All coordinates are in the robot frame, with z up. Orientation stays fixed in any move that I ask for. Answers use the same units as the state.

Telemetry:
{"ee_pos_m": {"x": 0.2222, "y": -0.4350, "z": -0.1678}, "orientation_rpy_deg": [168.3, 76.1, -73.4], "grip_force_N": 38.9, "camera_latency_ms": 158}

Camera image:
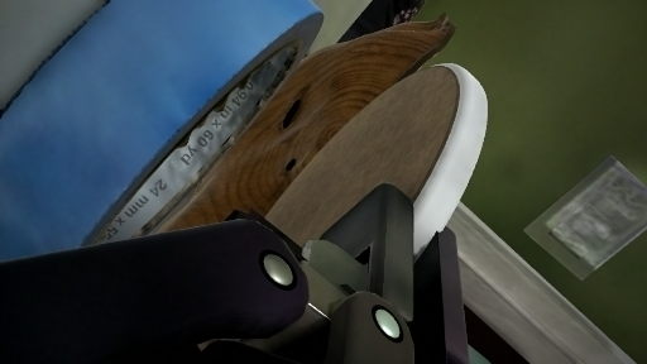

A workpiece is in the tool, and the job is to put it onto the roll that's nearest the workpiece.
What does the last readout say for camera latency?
158 ms
